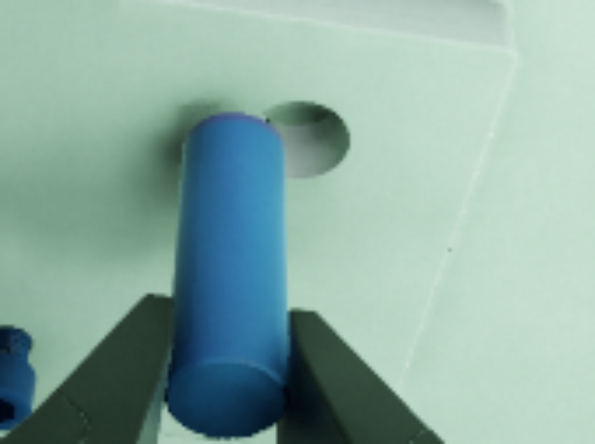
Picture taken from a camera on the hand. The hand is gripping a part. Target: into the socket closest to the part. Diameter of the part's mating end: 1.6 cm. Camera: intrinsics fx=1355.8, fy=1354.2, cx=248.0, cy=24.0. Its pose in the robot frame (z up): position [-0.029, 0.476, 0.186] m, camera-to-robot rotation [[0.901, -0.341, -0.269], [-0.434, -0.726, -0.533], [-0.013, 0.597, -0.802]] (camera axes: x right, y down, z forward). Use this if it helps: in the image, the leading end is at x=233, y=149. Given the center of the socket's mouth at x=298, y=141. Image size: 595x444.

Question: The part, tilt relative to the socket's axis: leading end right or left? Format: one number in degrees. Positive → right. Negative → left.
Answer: 0
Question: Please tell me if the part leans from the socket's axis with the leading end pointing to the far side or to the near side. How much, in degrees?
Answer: 1° to the far side
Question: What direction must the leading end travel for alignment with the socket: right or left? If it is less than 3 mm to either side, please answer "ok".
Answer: right
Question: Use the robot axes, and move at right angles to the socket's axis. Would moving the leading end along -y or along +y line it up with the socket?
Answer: -y
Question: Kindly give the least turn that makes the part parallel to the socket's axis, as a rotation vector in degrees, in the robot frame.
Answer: [1, -1, 0]
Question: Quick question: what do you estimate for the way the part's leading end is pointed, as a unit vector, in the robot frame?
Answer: [-0.01, -0.02, -1.00]
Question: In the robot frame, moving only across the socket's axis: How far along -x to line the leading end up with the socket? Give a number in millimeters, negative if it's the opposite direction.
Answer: -7.2
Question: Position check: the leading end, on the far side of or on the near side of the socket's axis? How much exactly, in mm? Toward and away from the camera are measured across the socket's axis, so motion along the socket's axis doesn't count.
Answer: 4.8 mm to the near side
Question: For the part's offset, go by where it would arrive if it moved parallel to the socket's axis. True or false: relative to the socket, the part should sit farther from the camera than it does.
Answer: True
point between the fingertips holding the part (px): x=236, y=322
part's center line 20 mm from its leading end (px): x=231, y=239
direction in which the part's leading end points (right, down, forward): [0.01, -0.58, 0.82]
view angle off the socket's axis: 42°
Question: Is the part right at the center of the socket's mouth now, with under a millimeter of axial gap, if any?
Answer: no
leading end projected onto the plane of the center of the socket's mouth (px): x=234, y=119
